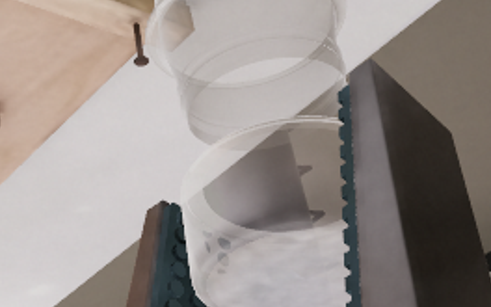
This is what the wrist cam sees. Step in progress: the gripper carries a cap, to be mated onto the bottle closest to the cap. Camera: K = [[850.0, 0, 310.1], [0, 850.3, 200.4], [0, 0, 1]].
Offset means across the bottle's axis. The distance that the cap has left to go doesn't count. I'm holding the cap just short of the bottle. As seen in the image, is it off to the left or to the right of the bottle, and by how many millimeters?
To the right, 1.0 mm
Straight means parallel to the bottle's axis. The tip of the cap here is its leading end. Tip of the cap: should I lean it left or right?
Left.
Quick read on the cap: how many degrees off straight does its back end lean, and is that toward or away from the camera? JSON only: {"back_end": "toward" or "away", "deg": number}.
{"back_end": "toward", "deg": 8}
